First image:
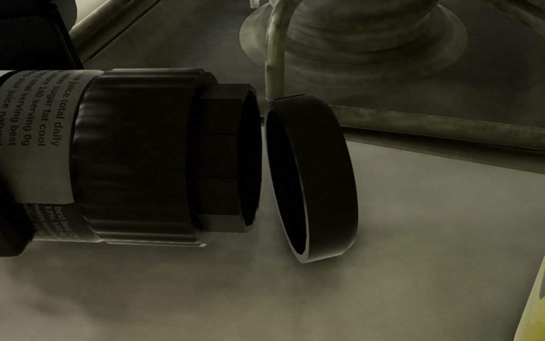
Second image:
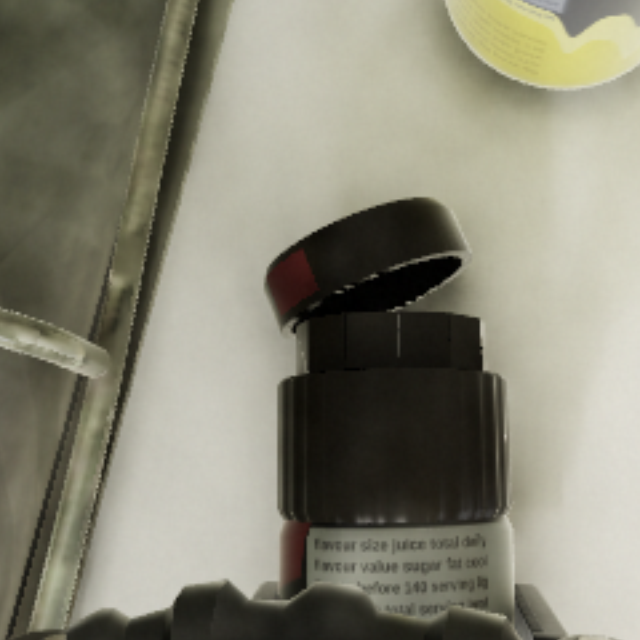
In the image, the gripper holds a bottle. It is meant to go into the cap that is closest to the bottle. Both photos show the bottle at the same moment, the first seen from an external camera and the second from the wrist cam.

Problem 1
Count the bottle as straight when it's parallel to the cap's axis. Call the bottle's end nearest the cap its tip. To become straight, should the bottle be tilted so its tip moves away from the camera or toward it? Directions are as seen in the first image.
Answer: It should be tilted so its tip moves away from the camera.
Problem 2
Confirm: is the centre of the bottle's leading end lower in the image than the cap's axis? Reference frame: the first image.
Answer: No
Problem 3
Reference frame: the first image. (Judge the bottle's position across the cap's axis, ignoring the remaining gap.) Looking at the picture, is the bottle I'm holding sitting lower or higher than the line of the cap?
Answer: higher
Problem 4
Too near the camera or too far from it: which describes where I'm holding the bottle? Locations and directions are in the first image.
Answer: Too near the camera.
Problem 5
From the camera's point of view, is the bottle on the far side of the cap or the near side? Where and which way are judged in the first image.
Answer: The near side
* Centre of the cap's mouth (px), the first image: (284, 182)
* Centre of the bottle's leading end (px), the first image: (251, 158)
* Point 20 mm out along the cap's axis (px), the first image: (206, 198)
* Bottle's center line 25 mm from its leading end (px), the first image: (151, 157)
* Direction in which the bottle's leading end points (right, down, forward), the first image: [0.99, 0.02, -0.14]
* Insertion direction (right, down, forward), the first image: [0.97, -0.20, 0.17]
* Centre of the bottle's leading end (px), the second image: (391, 325)
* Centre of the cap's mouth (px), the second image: (378, 297)
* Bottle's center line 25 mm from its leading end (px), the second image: (394, 459)
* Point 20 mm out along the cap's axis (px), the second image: (416, 389)
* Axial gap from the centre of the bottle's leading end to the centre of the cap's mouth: 0.79 cm
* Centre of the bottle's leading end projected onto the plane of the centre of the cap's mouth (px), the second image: (375, 287)
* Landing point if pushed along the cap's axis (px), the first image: (283, 152)
